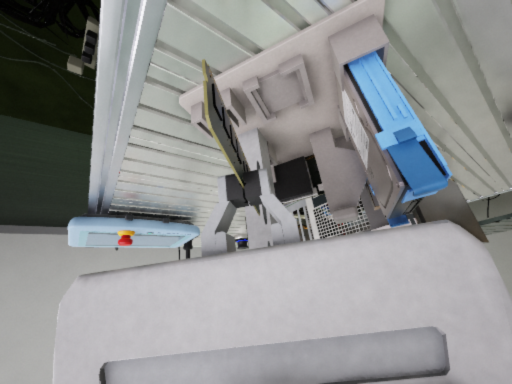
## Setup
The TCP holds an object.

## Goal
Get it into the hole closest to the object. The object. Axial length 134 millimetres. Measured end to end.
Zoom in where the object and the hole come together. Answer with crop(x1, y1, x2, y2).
crop(110, 130, 300, 320)
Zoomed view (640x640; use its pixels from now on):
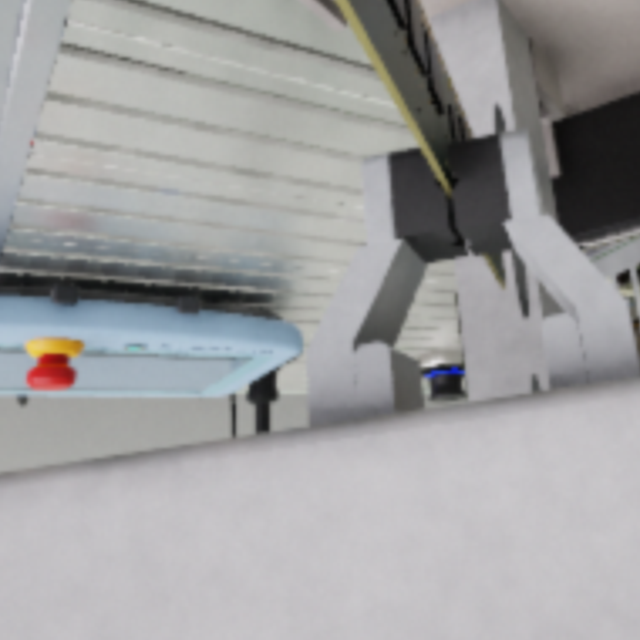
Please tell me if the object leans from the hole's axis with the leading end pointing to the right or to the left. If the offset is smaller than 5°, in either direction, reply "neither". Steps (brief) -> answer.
Leading end at (498, 237)
50 mm back along its center line: (465, 166)
If it were straight, that would be at (404, 171)
The difference has a component of 57.9 px to the right
At about 4.18 px/mm, that's 57.9 / 4.18 = 13.9 mm
Its rear end leans asin(13.9 / 50) = 16° that way, so its leading end points to the left
Final answer: Left
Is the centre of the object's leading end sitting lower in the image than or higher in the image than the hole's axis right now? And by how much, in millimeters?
Lower, 3.9 mm
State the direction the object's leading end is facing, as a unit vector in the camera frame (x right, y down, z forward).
[0.15, 0.34, 0.93]
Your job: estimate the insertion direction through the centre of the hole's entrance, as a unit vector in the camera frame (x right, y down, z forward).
[0.42, 0.32, 0.85]
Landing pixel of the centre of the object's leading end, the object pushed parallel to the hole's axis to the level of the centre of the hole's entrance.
(557, 278)
